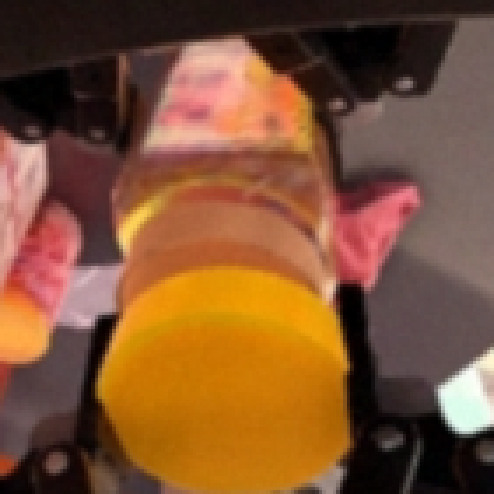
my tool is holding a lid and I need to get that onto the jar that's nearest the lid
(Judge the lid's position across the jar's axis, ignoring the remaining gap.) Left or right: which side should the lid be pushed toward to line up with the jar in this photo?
left

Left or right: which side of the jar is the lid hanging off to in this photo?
right

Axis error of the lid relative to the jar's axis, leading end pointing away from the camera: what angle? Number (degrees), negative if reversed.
13.2

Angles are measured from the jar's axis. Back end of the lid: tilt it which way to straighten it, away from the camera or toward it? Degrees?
Away from the camera, 13.2°
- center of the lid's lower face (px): (232, 372)
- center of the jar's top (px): (219, 315)
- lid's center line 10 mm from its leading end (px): (229, 401)
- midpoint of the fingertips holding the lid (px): (233, 311)
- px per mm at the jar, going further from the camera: 2.5
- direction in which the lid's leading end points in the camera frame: [0.06, -0.57, 0.82]
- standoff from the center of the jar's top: 17.4 mm
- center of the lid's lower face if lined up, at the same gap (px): (211, 371)
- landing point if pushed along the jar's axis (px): (238, 316)
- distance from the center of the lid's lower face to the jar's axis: 4.9 mm
